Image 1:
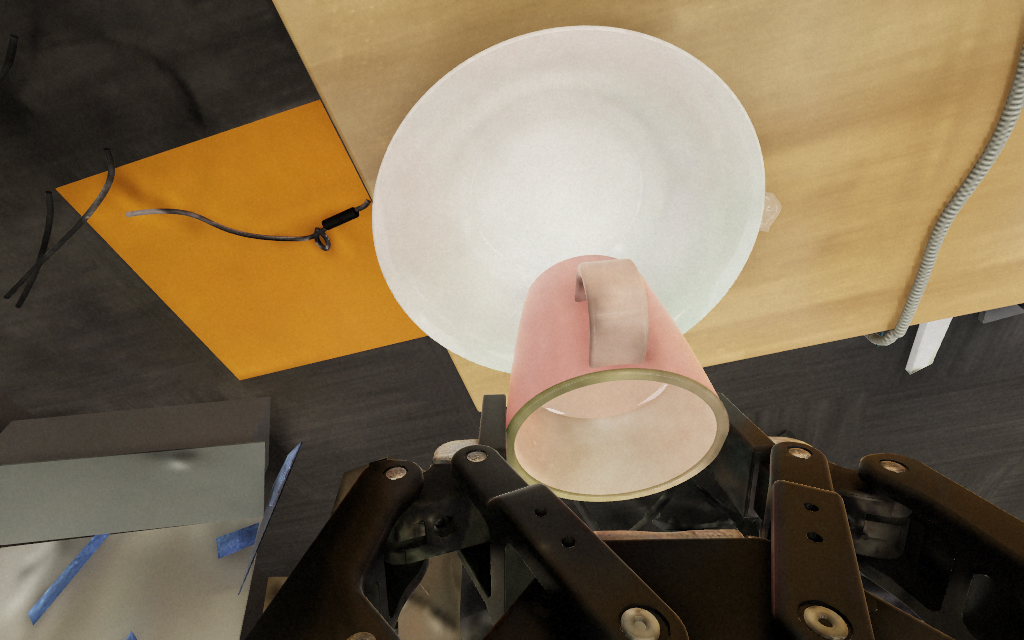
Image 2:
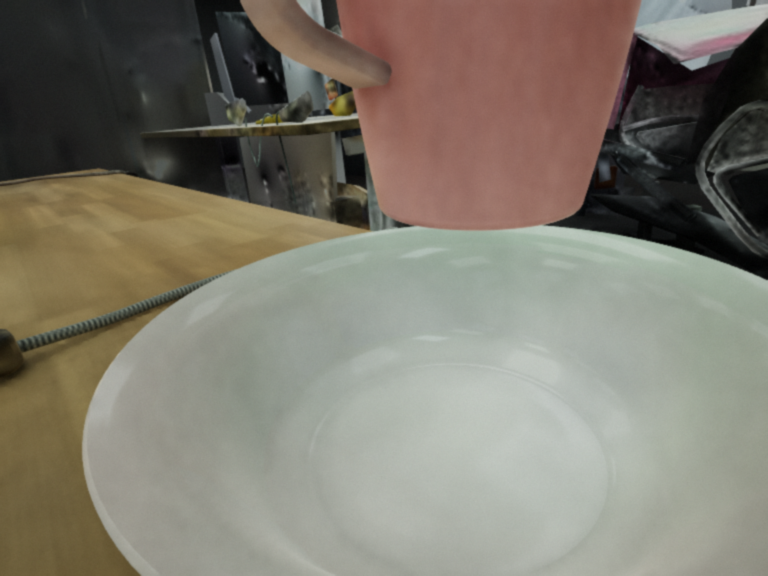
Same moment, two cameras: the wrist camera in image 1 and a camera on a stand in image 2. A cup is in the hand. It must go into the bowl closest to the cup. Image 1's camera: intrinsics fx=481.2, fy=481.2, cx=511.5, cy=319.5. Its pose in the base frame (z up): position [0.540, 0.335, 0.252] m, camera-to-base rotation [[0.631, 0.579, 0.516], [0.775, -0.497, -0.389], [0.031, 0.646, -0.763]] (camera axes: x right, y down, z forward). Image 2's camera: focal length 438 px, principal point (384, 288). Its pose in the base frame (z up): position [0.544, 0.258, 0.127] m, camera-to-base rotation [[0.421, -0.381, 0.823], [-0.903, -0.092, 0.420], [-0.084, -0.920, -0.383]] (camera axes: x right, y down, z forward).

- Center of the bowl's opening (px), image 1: (566, 246)
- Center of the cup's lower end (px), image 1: (585, 304)
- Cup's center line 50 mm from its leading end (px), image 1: (605, 403)
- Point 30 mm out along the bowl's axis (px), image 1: (576, 290)
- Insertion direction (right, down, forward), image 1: [-0.03, -0.65, 0.76]
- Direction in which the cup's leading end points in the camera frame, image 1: [-0.02, -0.66, 0.75]
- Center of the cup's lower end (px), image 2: (476, 206)
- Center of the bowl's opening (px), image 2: (447, 305)
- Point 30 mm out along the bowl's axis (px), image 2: (444, 185)
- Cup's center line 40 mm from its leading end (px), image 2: (481, 26)
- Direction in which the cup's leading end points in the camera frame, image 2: [0.05, 0.92, 0.39]
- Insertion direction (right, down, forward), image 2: [0.08, 0.92, 0.38]
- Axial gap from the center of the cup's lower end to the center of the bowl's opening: 22.1 mm
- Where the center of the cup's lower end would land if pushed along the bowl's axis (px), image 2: (476, 286)
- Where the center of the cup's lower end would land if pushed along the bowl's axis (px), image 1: (578, 272)
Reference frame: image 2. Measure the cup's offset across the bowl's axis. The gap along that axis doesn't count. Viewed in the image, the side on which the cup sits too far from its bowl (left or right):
Right
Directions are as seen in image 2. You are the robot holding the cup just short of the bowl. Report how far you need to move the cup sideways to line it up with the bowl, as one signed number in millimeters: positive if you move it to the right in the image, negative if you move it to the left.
-7.5 mm
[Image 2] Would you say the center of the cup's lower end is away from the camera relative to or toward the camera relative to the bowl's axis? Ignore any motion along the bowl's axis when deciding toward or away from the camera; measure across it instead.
Away
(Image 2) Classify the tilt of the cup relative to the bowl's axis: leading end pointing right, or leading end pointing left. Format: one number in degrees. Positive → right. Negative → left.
-2
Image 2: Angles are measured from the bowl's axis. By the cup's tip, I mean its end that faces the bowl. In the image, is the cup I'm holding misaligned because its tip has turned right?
No
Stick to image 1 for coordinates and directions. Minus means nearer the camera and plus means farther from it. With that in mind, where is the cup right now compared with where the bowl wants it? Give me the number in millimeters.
+14.3 mm
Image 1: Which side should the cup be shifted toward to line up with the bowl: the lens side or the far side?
the lens side
